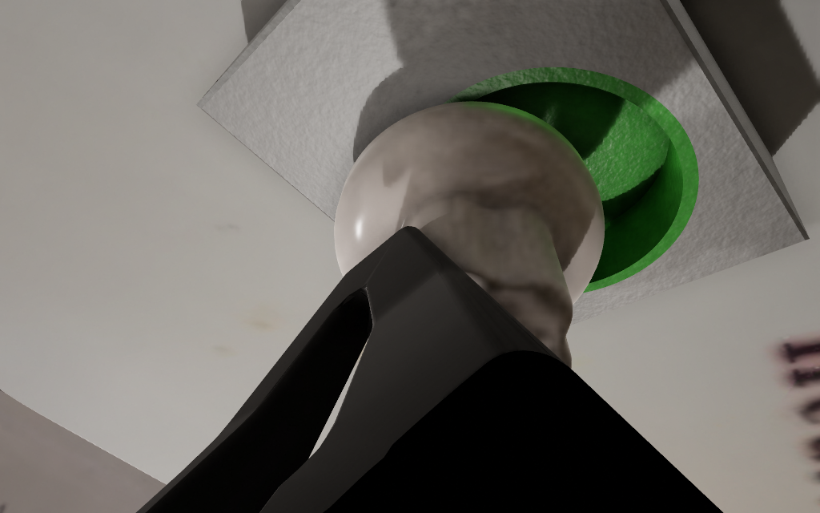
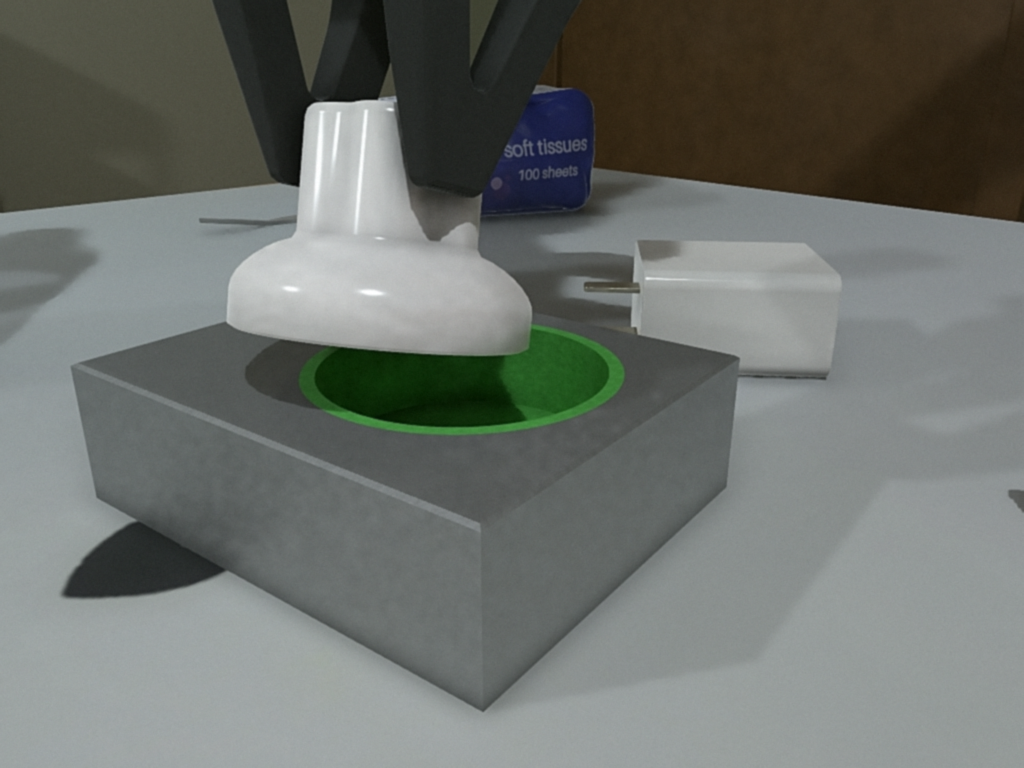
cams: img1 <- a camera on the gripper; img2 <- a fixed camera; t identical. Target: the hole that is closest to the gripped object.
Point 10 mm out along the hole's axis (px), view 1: (539, 236)
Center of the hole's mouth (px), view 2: (463, 367)
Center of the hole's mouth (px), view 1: (540, 202)
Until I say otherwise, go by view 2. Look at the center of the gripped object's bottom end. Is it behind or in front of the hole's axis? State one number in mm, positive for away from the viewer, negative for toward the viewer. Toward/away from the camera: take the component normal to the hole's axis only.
-3.2
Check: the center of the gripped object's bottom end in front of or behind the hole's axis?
In front
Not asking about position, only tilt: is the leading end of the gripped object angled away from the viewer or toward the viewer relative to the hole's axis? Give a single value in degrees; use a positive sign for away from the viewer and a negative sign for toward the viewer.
-14
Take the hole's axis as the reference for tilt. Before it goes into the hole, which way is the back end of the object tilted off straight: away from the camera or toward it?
The back end is tilted 14° away from the camera.
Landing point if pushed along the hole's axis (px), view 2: (383, 376)
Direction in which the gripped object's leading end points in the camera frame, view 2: [-0.10, 0.99, 0.12]
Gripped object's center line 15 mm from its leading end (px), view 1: (469, 269)
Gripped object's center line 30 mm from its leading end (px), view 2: (396, 155)
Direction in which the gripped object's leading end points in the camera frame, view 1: [0.03, -0.54, 0.84]
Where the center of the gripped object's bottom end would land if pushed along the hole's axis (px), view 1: (469, 203)
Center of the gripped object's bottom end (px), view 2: (381, 336)
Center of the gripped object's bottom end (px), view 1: (465, 226)
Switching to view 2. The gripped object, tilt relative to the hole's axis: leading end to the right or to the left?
Left
